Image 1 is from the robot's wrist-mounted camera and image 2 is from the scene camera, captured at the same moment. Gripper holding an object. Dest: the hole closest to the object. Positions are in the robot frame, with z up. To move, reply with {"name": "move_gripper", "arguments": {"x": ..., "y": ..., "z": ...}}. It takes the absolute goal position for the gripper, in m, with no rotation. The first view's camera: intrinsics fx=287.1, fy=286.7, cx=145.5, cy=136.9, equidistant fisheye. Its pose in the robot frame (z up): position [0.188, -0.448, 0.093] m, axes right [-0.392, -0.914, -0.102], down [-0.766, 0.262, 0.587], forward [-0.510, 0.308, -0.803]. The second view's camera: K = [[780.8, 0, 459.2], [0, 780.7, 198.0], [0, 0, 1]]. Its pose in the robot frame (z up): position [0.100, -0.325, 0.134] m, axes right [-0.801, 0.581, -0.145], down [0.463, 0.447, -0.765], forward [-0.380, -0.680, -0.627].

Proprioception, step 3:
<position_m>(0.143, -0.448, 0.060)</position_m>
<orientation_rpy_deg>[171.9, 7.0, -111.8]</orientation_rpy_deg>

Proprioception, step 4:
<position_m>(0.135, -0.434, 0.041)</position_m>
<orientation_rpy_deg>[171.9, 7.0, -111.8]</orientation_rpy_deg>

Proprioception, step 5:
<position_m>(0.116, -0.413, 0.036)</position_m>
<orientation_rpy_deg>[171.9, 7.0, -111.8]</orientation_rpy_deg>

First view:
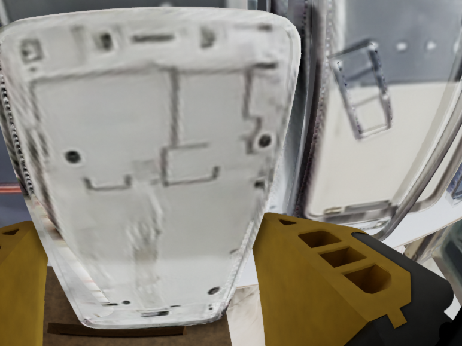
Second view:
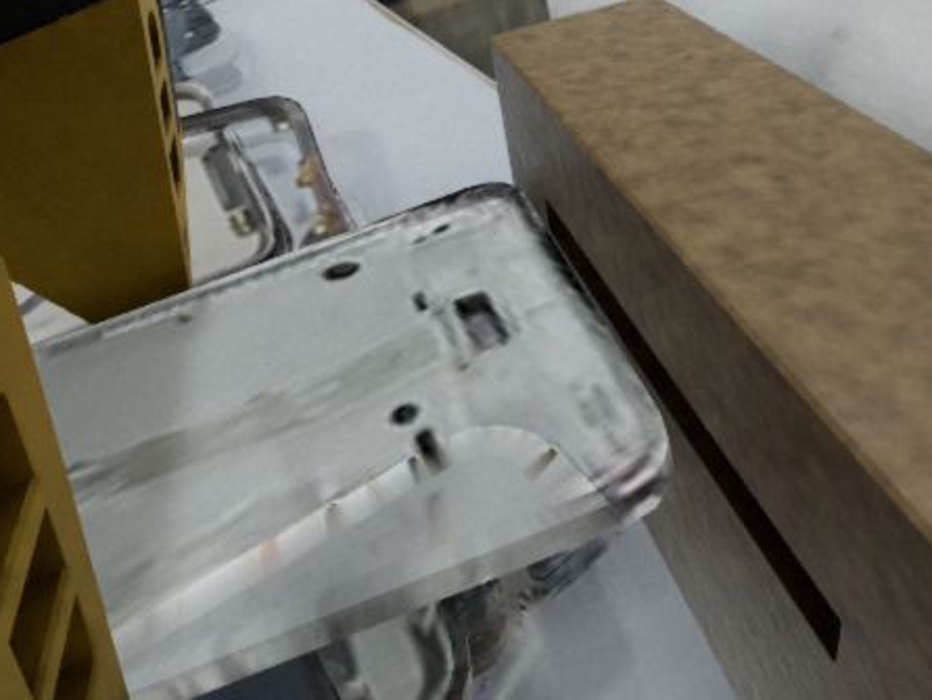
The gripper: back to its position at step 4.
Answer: {"name": "move_gripper", "arguments": {"x": 0.135, "y": -0.434, "z": 0.041}}

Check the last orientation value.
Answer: [171.9, 7.0, -111.8]

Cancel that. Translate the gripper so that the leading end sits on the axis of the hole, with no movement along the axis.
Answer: {"name": "move_gripper", "arguments": {"x": 0.123, "y": -0.395, "z": 0.042}}

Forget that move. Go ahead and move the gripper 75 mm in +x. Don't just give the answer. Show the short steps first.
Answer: Now at (0.116, -0.413, 0.036)
Move by (0.075, 0.000, 0.000)
x: 0.116 + 0.075 = 0.191
y: -0.413 + 0.000 = -0.413
z: 0.036 + 0.000 = 0.036
Answer: {"name": "move_gripper", "arguments": {"x": 0.191, "y": -0.413, "z": 0.036}}
